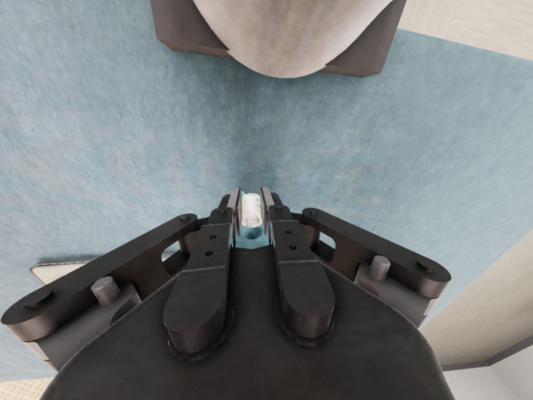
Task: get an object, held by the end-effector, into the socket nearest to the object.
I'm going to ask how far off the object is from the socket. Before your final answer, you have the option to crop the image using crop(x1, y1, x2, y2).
crop(210, 170, 310, 270)
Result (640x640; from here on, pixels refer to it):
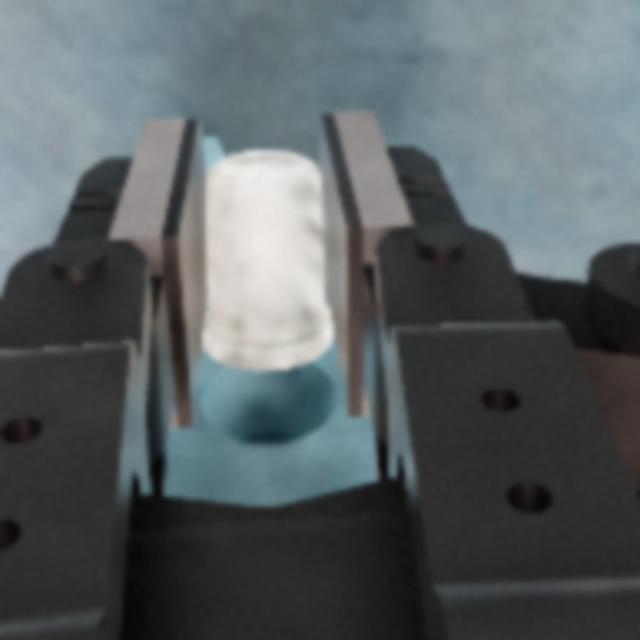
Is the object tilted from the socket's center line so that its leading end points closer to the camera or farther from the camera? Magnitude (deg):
closer, 10 degrees
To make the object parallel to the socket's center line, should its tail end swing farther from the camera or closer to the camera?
closer
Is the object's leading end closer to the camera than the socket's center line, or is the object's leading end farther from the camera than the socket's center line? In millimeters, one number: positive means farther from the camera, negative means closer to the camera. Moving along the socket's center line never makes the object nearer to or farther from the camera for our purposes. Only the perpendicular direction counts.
0
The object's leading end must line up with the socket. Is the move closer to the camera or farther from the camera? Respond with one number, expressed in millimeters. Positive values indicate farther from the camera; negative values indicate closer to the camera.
0
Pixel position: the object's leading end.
(268, 339)
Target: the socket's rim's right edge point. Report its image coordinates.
(336, 394)
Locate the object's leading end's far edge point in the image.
(267, 311)
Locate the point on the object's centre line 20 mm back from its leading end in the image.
(264, 189)
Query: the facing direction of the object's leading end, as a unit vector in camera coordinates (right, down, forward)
[-0.01, 0.94, 0.33]
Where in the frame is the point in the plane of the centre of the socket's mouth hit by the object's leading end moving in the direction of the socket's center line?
(269, 395)
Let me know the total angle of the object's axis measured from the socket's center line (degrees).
10 degrees
